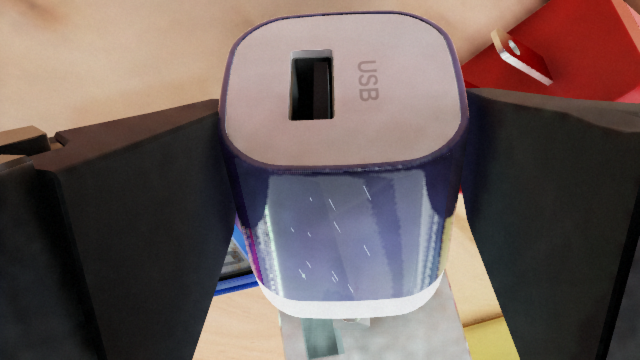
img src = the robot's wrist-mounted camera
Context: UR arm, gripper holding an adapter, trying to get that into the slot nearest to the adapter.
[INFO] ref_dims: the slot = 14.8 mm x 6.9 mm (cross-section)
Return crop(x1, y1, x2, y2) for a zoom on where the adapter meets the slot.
crop(140, 40, 460, 360)
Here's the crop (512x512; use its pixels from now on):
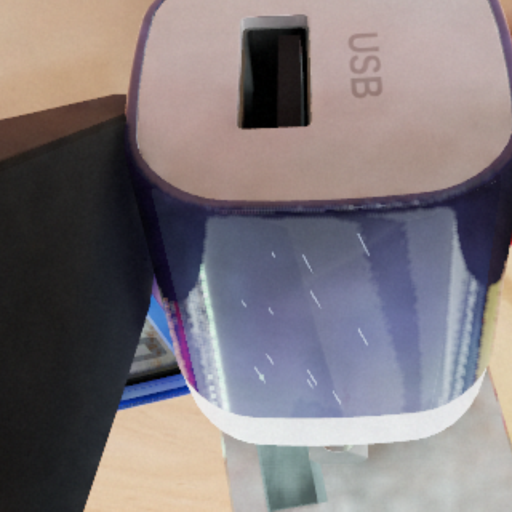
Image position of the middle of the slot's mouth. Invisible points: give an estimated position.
(286, 443)
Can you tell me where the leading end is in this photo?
(337, 408)
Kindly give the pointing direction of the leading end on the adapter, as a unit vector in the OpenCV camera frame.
[0.06, 0.65, 0.76]
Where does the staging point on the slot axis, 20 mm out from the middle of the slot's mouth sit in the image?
(290, 381)
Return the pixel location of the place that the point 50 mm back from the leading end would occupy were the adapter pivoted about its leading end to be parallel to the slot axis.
(380, 173)
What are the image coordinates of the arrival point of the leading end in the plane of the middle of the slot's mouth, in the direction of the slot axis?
(335, 421)
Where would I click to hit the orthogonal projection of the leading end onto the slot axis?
(287, 432)
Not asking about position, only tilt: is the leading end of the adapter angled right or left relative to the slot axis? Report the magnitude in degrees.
right, 6 degrees
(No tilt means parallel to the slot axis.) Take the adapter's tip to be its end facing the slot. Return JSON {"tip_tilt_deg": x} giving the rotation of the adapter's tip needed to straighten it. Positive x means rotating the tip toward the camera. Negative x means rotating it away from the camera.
{"tip_tilt_deg": -10}
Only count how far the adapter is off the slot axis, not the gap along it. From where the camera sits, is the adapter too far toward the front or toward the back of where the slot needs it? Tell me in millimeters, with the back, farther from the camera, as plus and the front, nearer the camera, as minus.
+3.5 mm
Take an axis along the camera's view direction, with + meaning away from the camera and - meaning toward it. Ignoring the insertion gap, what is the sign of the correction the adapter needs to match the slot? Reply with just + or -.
-
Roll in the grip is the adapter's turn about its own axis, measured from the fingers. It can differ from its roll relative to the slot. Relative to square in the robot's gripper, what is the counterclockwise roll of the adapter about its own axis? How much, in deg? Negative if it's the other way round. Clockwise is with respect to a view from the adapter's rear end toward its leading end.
0
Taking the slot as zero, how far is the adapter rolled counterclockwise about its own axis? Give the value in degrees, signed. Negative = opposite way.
-10
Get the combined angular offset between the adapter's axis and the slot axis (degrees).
12 degrees
